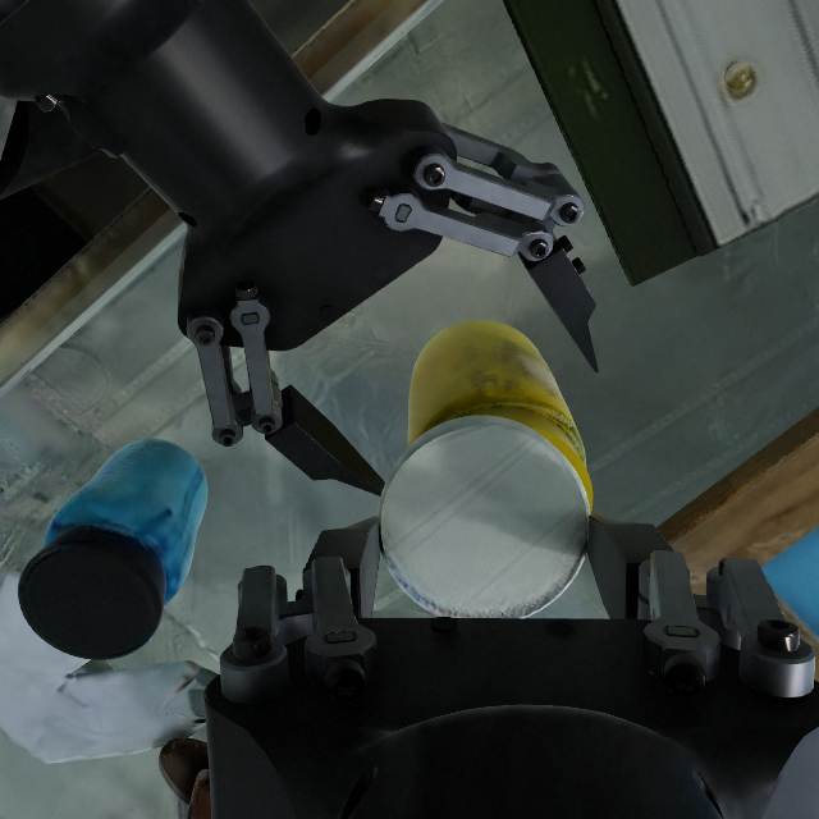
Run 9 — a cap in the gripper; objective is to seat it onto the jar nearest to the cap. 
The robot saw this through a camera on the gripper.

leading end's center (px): (480, 510)
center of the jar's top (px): (503, 504)
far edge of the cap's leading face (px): (496, 600)
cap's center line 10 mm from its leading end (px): (482, 521)
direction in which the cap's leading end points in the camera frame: [0.05, -0.18, 0.98]
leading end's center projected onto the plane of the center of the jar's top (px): (479, 498)
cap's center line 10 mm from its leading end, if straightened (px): (483, 528)

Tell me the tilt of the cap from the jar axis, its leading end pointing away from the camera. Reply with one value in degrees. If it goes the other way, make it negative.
13

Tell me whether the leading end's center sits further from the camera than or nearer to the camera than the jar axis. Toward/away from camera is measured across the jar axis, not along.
nearer
